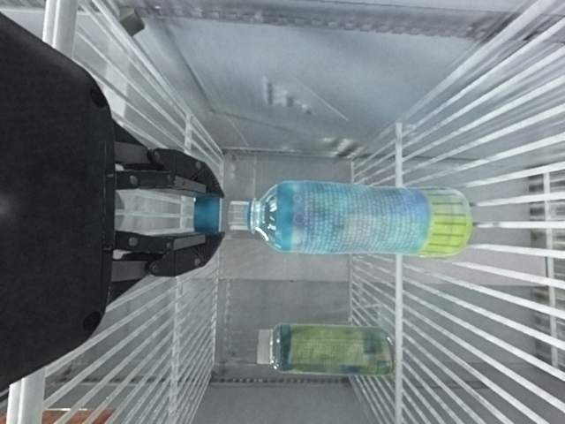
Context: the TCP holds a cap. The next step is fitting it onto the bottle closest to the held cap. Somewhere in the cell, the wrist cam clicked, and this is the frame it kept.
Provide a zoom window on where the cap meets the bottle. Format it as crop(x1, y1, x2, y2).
crop(170, 170, 270, 270)
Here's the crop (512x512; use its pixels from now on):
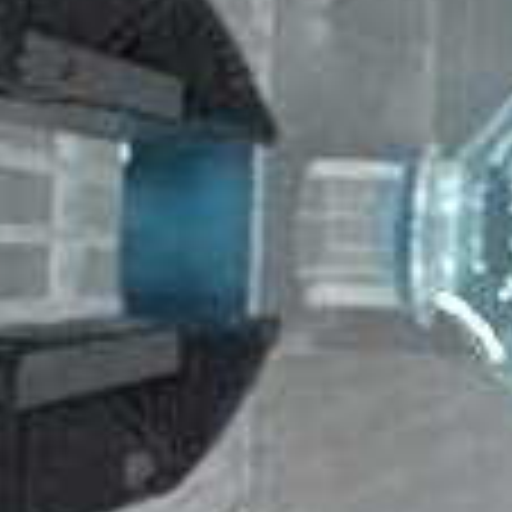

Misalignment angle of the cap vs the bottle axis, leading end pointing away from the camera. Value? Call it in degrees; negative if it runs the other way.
17

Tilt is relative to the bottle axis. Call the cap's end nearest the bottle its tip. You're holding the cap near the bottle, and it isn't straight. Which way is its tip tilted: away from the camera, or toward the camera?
away

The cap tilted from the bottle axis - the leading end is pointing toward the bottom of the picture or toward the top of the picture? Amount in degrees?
1° up

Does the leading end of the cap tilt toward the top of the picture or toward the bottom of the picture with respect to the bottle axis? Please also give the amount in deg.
1° up

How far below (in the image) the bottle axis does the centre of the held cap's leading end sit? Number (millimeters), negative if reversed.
0.2

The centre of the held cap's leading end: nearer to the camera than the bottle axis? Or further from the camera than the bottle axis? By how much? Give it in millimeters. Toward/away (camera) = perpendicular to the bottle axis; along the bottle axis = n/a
Can't tell exactly from this view: probably between 10.0 mm nearer and 5.0 mm further. I'd look again from closer, or from another side.

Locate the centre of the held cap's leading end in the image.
(251, 230)

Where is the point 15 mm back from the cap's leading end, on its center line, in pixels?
(159, 228)

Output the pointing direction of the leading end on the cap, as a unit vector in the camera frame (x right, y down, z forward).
[0.95, 0.02, 0.32]

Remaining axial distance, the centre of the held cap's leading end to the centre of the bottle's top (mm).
9.7 mm

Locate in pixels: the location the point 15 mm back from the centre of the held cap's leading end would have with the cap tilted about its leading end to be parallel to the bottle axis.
(164, 227)

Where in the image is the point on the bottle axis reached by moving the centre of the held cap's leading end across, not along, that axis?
(256, 229)

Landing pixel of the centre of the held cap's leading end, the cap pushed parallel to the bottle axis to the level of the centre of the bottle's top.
(308, 232)
